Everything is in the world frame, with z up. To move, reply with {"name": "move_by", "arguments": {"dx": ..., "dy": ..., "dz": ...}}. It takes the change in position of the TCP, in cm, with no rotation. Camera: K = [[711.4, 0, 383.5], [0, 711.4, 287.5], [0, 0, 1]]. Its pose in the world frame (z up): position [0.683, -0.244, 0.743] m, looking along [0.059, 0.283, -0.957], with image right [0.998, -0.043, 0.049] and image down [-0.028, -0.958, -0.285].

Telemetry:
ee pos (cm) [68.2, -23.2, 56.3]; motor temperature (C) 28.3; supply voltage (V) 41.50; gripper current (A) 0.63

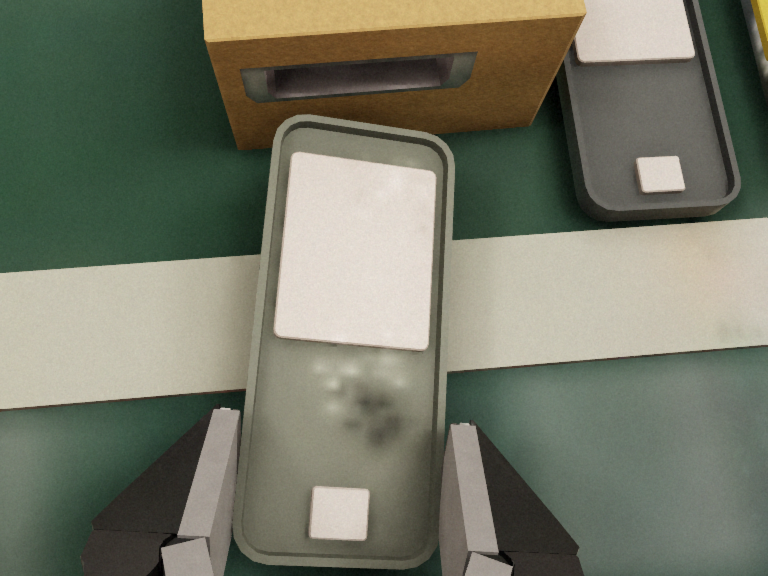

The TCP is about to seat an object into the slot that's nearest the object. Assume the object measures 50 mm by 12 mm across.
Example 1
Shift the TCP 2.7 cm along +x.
{"name": "move_by", "arguments": {"dx": 2.7, "dy": 0.0, "dz": 0.0}}

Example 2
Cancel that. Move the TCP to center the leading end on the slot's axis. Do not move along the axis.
{"name": "move_by", "arguments": {"dx": 0.0, "dy": 0.0, "dz": 0.4}}
